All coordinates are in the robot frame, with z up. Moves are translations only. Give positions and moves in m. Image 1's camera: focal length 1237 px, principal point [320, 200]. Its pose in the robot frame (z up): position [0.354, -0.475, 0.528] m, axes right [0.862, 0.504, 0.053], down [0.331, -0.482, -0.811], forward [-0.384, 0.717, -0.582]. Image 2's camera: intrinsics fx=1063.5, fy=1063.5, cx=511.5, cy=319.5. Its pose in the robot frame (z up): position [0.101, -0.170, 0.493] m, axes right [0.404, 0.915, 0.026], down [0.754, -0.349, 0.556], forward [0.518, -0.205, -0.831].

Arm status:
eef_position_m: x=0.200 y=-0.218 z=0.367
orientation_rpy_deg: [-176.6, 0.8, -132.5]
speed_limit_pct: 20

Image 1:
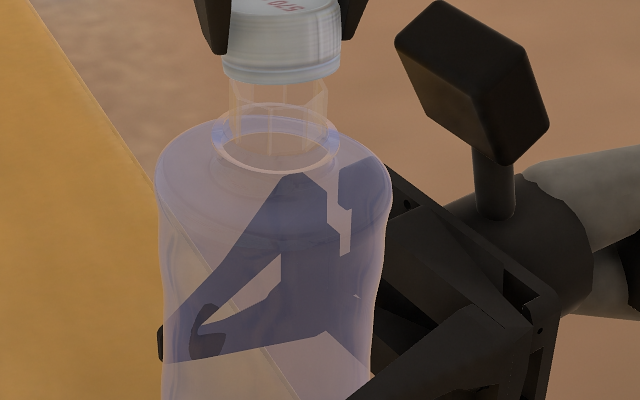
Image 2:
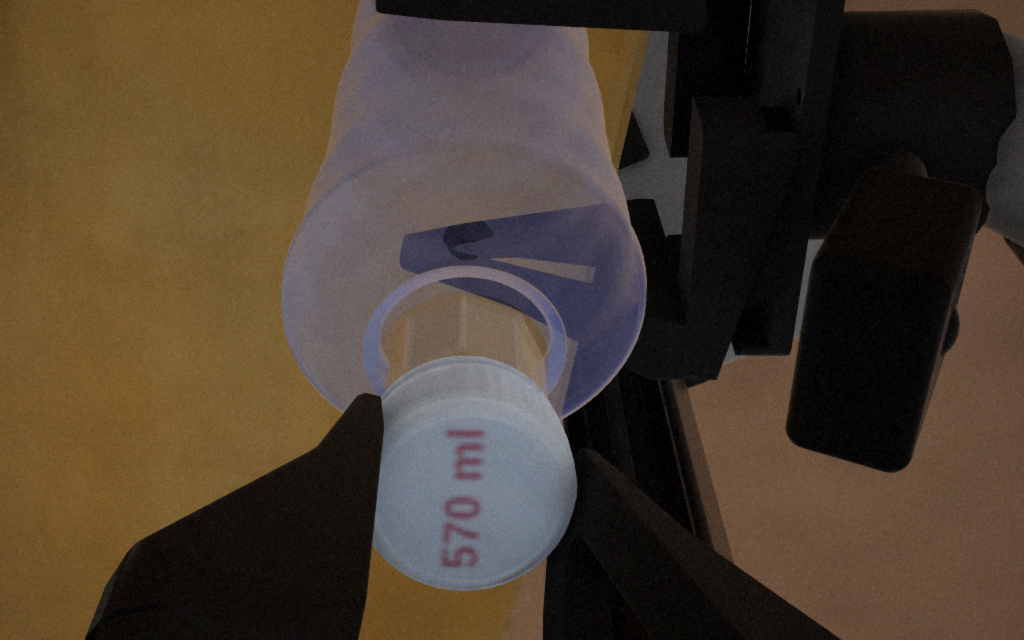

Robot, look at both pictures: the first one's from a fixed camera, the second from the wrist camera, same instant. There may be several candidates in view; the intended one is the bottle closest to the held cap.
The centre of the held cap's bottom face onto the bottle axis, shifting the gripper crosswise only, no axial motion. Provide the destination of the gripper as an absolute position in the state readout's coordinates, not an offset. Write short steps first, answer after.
Now at x=0.200 y=-0.218 z=0.367
Move by x=-0.001 y=0.001 z=0.000
x: 0.200 - 0.001 = 0.199
y: -0.218 + 0.001 = -0.217
z: 0.367 + 0.000 = 0.367
Answer: x=0.199 y=-0.217 z=0.367

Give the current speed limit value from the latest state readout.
20%
